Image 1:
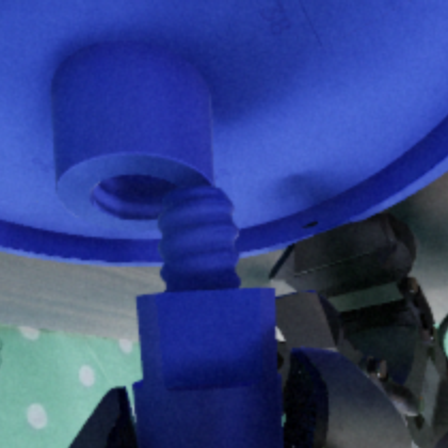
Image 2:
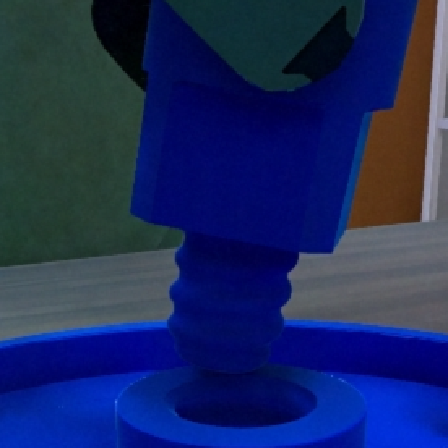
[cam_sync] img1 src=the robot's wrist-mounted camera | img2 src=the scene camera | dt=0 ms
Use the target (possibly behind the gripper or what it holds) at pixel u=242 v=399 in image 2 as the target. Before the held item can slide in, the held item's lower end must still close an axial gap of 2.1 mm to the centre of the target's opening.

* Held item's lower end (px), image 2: (219, 358)
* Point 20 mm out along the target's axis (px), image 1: (142, 272)
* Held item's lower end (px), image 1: (195, 195)
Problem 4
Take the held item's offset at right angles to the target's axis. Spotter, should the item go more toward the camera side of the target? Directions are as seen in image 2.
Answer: Yes
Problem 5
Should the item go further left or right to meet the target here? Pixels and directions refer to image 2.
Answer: right
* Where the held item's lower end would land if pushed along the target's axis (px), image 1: (194, 187)
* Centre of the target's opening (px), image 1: (138, 200)
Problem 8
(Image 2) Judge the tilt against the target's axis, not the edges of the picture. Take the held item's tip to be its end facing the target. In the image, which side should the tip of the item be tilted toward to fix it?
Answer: Right
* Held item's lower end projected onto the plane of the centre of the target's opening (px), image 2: (219, 369)
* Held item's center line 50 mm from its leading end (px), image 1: (206, 380)
